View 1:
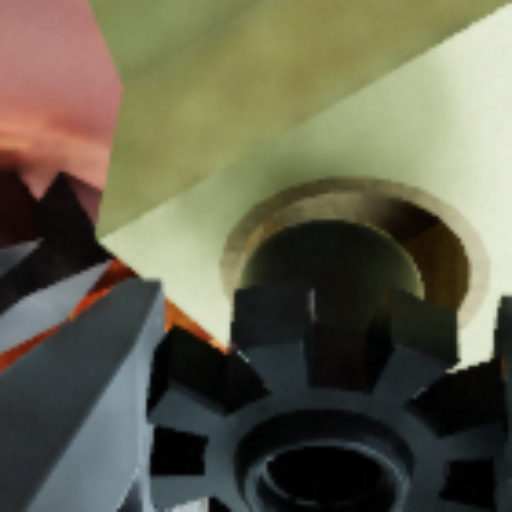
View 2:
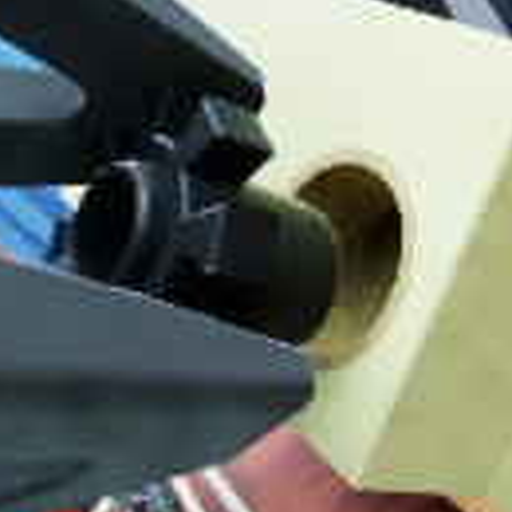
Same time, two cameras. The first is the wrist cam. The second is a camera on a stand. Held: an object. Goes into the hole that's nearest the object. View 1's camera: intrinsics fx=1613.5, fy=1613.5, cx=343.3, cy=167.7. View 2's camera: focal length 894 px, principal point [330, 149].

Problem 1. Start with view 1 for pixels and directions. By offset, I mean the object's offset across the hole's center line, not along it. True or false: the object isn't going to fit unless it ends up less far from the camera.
False

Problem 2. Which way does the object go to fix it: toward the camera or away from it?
Away from the camera, 2.4 mm.

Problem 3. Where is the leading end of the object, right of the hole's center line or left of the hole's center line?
left

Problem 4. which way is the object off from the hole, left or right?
left
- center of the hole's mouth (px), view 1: [354, 276]
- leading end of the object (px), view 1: [330, 277]
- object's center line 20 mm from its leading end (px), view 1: [323, 491]
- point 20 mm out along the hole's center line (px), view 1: [349, 486]
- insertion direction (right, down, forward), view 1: [0.02, -0.67, 0.74]
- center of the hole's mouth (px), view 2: [329, 256]
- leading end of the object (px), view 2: [294, 280]
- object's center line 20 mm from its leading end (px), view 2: [99, 230]
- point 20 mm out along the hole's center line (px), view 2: [147, 202]
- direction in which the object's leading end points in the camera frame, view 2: [0.72, 0.28, 0.63]
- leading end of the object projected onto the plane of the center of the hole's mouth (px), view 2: [315, 285]
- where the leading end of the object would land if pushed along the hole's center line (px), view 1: [331, 253]
